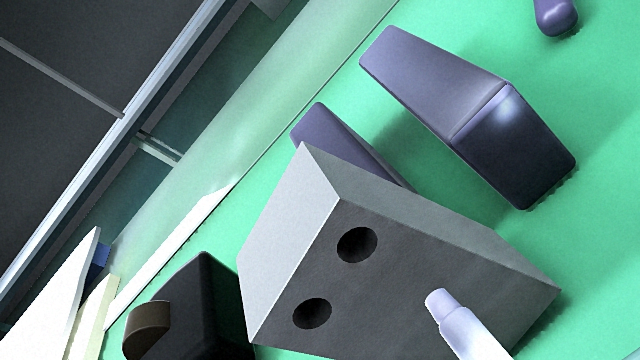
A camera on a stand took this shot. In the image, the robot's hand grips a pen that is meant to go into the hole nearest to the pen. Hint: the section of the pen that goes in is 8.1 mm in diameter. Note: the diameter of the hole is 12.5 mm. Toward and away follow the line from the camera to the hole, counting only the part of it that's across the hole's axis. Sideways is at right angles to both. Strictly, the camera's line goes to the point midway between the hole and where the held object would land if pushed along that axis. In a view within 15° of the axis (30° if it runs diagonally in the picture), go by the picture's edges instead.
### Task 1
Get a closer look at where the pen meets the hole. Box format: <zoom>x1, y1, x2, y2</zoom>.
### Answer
<zoom>290, 110, 540, 360</zoom>
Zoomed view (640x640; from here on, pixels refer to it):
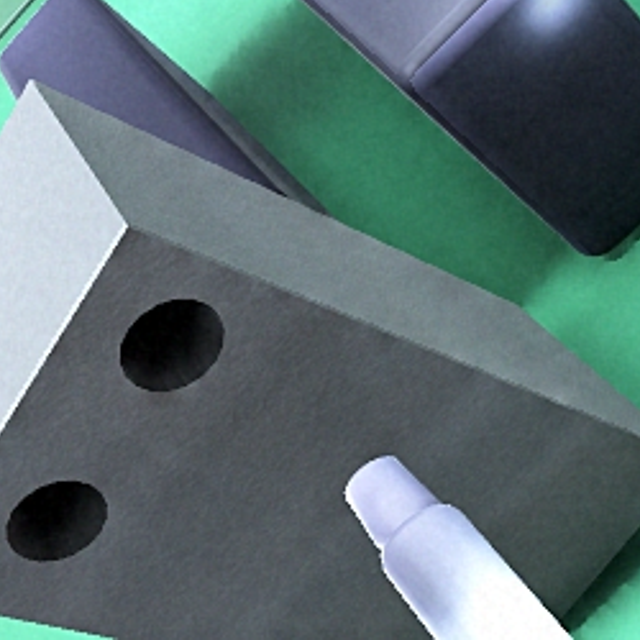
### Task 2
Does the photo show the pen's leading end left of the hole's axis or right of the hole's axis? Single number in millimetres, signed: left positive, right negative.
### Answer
-8.8
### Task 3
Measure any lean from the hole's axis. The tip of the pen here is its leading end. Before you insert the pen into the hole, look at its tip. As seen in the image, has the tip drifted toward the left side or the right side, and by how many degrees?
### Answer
The left side, 3 degrees
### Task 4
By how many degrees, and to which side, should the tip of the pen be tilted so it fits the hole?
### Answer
3° to the right
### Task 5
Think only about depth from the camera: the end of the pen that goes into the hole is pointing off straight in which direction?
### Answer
Toward the camera
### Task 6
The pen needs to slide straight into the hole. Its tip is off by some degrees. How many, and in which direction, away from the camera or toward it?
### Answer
10 degrees, toward the camera.
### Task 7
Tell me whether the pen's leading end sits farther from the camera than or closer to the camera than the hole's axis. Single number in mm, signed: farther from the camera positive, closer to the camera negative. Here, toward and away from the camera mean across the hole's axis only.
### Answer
-0.5
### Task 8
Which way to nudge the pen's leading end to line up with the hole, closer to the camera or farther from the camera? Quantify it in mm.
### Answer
0.5 mm farther
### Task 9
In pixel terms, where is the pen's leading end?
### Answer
(372,479)
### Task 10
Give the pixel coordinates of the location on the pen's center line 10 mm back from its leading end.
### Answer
(447,572)
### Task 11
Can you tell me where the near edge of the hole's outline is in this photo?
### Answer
(146,310)
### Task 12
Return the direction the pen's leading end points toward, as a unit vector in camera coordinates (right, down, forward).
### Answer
[-0.39, -0.52, 0.76]
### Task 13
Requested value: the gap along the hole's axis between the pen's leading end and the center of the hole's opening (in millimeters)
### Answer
29.5
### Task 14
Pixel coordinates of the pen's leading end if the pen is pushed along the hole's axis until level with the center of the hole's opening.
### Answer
(236,299)
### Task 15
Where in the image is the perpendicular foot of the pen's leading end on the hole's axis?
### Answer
(290,538)
